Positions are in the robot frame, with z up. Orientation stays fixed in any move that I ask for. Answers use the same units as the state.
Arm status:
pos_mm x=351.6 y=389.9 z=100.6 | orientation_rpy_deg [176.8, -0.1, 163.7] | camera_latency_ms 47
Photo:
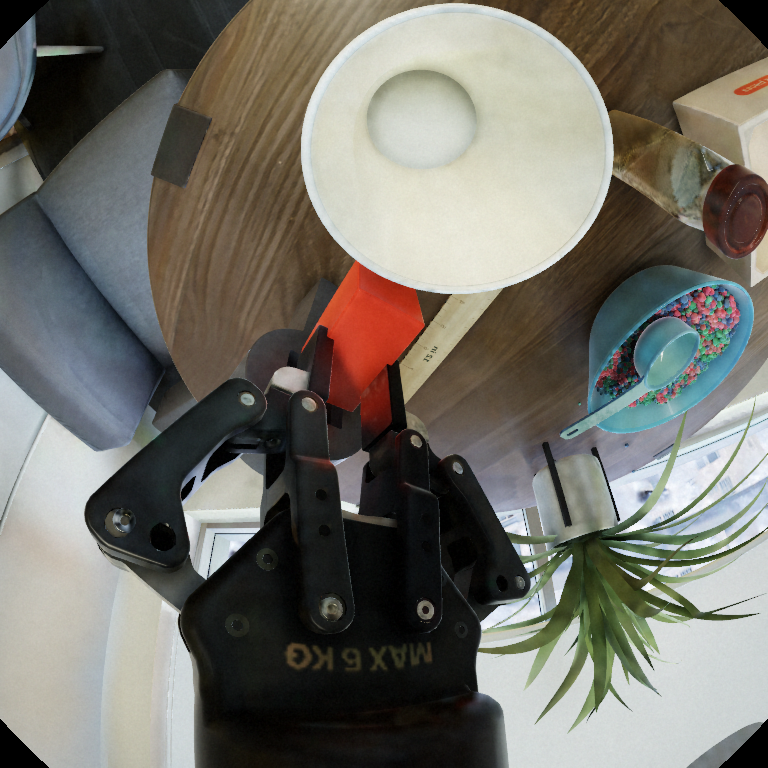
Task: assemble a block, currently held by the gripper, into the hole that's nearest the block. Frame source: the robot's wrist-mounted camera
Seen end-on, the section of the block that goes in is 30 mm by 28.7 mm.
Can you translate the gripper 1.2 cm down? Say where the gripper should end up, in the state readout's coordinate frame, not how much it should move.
x=351.6 y=389.9 z=88.6
